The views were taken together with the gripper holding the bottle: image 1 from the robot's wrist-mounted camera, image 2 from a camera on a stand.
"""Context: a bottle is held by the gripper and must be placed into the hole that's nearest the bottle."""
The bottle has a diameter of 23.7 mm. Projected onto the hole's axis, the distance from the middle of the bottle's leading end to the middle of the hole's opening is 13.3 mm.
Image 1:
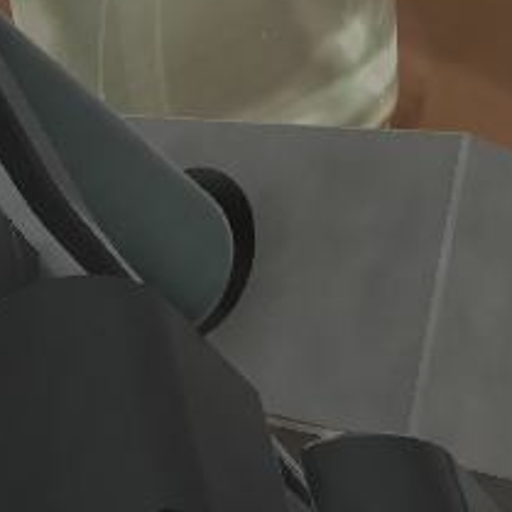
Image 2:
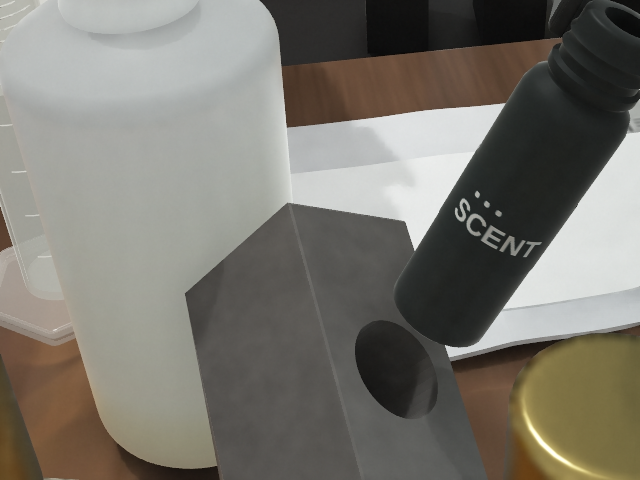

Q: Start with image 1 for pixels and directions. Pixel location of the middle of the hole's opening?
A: [186, 254]
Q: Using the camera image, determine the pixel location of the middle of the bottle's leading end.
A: [155, 266]
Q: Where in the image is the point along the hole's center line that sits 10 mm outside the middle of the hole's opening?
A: [136, 238]
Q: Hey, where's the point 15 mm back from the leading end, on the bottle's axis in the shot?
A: [104, 226]
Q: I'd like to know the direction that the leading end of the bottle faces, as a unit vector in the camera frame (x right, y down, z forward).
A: [0.52, 0.45, 0.73]
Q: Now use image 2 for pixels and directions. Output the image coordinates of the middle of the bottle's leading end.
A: [436, 313]
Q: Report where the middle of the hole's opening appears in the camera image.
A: [397, 368]
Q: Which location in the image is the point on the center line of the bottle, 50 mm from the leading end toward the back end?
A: [545, 149]
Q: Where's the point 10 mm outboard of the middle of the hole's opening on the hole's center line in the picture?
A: [425, 350]
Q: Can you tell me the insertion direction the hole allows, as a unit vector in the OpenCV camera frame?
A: [-0.59, 0.49, 0.64]
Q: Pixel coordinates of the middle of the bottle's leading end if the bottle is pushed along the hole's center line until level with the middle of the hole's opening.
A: [399, 337]
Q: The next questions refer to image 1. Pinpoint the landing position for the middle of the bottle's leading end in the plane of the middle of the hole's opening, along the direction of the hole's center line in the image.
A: [223, 287]
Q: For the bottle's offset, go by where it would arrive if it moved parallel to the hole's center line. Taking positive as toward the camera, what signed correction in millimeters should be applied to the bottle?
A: -8.6 mm
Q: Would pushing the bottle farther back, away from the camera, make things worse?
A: No
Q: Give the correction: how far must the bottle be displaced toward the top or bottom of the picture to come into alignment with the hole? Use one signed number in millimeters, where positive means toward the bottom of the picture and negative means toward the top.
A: -2.8 mm
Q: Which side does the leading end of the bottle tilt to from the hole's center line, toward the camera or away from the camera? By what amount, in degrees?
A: Away, 14.8°
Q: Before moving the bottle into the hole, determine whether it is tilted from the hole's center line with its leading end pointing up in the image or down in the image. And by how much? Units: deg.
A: Down, 10.7°
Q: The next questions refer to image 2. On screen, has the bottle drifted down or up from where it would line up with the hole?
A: Up
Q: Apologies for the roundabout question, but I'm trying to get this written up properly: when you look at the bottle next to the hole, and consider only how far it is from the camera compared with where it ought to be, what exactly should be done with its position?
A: Move it closer to the camera
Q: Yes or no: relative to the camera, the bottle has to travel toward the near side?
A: Yes
